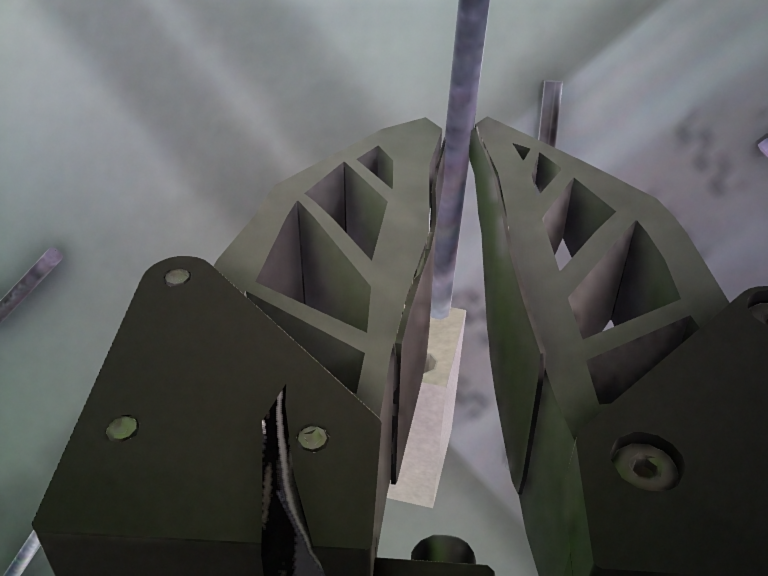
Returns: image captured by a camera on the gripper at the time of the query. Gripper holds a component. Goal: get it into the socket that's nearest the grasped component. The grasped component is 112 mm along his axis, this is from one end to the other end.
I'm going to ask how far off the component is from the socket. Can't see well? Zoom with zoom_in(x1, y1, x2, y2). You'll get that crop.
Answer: zoom_in(250, 120, 540, 410)
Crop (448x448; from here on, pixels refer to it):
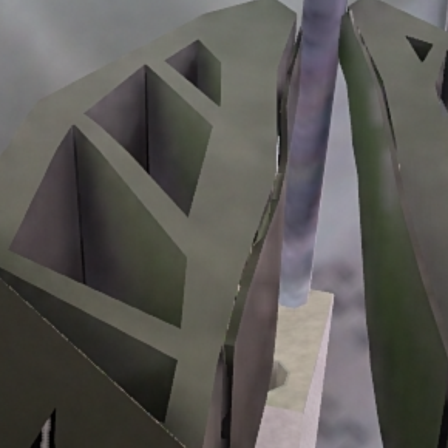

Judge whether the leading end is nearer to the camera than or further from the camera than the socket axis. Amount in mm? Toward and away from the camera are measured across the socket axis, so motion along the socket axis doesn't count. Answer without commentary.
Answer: Nearer, 2.7 mm

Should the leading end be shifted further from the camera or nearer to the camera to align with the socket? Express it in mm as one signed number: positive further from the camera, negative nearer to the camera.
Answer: 2.7

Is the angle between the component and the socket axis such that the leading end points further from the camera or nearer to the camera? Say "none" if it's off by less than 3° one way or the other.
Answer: Further

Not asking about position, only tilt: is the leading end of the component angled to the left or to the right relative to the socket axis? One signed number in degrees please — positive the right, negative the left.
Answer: -0.8

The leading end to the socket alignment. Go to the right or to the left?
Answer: Left

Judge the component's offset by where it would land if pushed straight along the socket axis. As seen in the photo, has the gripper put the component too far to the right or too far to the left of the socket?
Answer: It has put it too far to the right.
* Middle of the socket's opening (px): (265, 374)
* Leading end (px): (291, 295)
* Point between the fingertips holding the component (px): (320, 37)
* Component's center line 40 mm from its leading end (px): (320, 42)
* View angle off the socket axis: 44.4°
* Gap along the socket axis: 18.0 mm
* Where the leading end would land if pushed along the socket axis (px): (282, 389)
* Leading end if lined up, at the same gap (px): (273, 280)
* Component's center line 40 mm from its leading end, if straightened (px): (316, 27)
